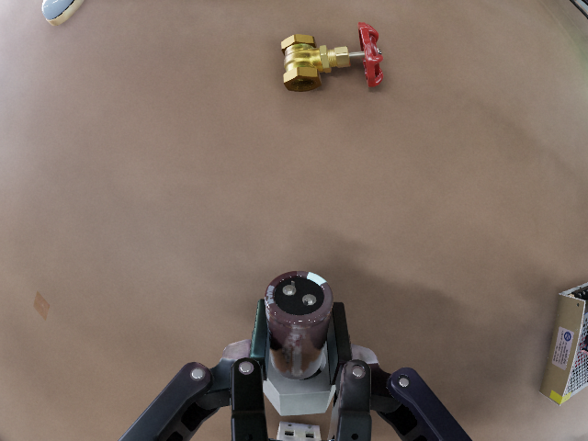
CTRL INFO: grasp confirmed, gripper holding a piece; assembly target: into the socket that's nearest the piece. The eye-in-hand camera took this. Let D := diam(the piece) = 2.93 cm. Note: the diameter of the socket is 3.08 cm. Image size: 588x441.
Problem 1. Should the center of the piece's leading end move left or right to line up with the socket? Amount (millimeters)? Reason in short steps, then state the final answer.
Leading end at (296,357), socket at (301,359)
Gap along the axis ≈ 9.7 mm
Pushed straight in, it lands at (296,366)
Its miss has a component of 4.8 px left
Scale that way ≈ 1.64 px/mm
Offset = 4.8 / 1.64 = 2.9 mm
Answer: Right, 2.9 mm
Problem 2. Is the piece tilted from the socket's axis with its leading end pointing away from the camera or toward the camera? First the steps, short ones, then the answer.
If it were straight, the piece would be seen about 35° from end-on
It's seen about 26° from end-on
Its rear end leans 35 - 26 = 9° toward the camera, so its leading end points away from the camera
Answer: Away
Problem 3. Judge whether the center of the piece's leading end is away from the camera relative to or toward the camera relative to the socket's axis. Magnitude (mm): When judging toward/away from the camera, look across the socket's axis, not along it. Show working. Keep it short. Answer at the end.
Leading end at (296,357), socket at (301,359)
Gap along the axis ≈ 9.7 mm
Pushed straight in, it lands at (296,366)
Its miss has a component of 7.4 px toward the camera
Scale that way ≈ 1.3 px/mm
Offset = 7.4 / 1.3 = 5.7 mm
Answer: Toward, 5.7 mm
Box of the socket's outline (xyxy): [276, 340, 325, 379]
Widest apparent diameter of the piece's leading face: 50 px
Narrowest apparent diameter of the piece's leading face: 43 px
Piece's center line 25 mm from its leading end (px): (297,336)
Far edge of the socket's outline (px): (301,340)
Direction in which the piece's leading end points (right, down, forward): [-0.01, 0.81, 0.59]
